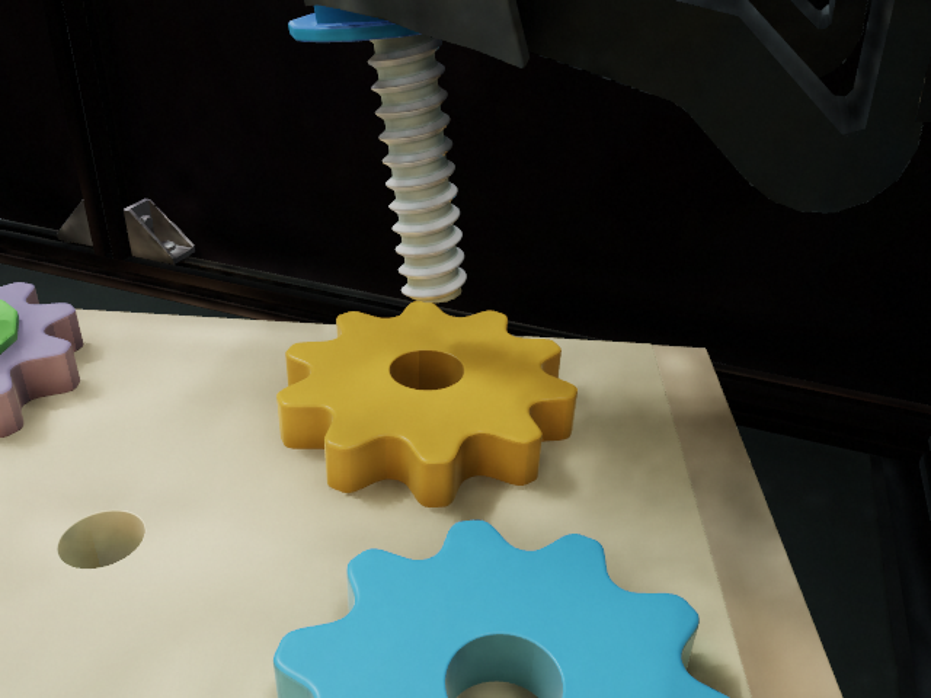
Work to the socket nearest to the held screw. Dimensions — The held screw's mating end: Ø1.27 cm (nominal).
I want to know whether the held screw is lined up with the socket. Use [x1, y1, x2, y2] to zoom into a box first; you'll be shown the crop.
[140, 0, 660, 520]
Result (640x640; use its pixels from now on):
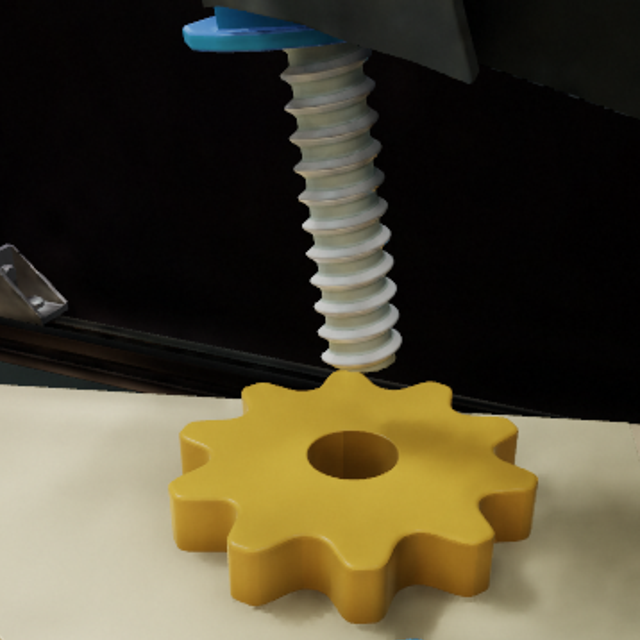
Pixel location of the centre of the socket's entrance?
[353, 453]
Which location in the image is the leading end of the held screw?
[358, 361]
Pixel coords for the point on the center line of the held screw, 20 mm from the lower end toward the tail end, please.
[342, 231]
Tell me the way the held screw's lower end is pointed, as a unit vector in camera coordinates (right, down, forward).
[0.10, 0.88, 0.47]
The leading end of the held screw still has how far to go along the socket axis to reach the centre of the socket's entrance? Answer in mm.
11 mm
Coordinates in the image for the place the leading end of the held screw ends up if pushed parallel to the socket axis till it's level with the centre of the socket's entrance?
[357, 424]
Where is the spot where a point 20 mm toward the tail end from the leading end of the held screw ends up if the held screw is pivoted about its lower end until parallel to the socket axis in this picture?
[361, 233]
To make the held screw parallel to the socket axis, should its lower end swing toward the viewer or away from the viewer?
Away
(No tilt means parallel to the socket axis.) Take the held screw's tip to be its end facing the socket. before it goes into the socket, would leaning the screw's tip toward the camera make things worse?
yes
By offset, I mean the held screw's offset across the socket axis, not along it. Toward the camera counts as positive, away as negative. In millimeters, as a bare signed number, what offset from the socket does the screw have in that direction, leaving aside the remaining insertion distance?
-8
